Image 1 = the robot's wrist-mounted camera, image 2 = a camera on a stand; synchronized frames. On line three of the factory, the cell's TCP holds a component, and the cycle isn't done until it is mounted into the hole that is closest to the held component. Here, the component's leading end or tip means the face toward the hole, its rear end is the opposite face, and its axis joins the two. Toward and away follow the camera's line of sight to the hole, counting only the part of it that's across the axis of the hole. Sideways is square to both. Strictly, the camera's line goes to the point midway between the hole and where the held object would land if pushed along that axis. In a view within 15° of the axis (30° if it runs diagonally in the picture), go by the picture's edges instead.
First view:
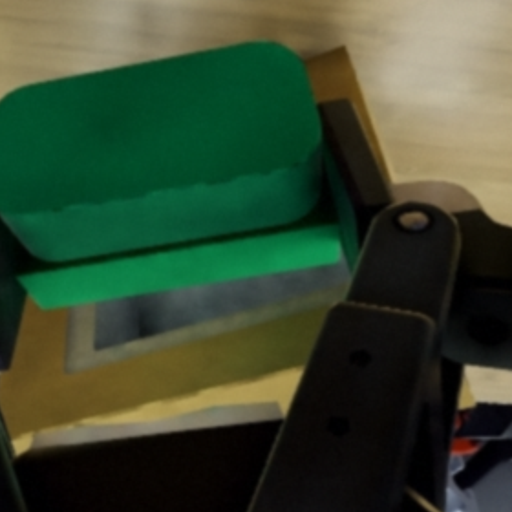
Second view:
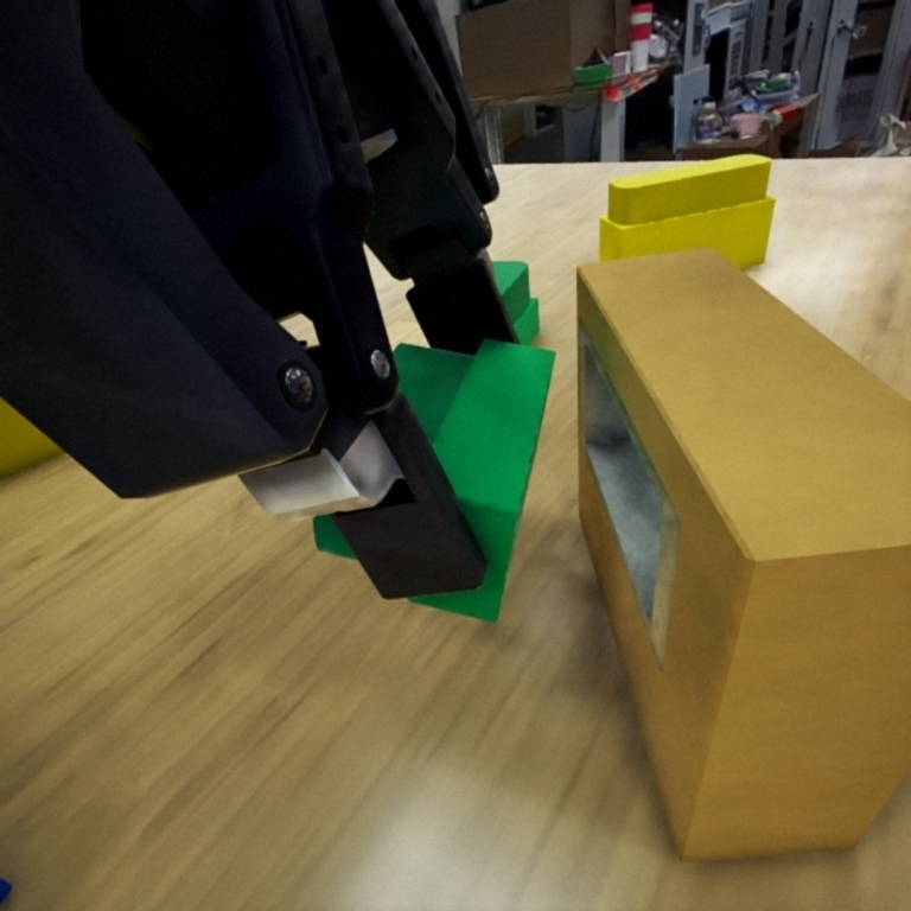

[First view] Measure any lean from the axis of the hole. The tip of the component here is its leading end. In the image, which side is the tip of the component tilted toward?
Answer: Left
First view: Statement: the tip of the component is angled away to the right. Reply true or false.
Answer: false
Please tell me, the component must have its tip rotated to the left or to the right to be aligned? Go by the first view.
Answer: To the right.
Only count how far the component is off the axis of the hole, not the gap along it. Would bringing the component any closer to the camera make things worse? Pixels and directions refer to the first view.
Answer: Yes
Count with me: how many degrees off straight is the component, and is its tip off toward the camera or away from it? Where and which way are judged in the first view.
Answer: 18 degrees, away from the camera.
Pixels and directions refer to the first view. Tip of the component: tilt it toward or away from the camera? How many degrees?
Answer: Toward, 18°
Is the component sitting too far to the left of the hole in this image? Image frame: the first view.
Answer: Yes
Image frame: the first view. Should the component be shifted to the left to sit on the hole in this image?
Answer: No
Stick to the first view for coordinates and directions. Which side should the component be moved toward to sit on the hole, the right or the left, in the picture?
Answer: right
